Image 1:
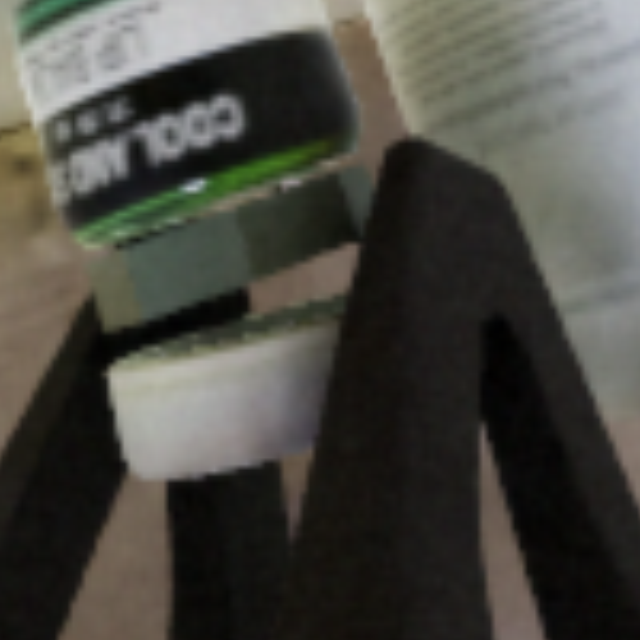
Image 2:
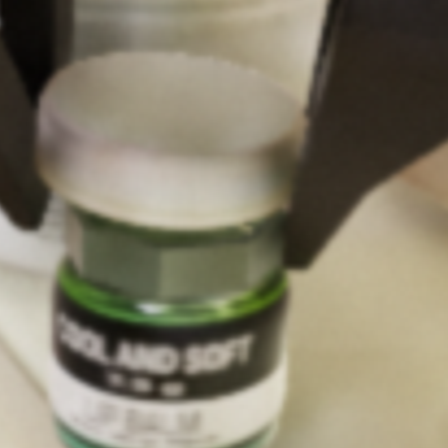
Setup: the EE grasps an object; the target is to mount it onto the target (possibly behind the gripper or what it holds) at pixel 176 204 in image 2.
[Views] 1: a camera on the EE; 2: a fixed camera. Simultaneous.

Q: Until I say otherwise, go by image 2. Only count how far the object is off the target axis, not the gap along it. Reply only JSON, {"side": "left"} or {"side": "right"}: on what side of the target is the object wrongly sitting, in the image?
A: {"side": "left"}
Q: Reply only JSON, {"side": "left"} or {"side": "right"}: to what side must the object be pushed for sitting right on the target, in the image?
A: {"side": "right"}
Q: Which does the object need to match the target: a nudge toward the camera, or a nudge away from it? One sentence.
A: It needs a nudge toward the camera.
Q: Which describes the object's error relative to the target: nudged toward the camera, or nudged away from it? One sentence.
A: It's nudged away from the camera.
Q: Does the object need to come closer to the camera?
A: Yes.
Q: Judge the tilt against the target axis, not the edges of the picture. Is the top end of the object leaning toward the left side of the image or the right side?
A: Right side
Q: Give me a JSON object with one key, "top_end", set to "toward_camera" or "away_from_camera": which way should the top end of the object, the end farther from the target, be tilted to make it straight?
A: {"top_end": "away_from_camera"}
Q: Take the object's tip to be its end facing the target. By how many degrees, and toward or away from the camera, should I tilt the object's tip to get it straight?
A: 5 degrees, toward the camera.
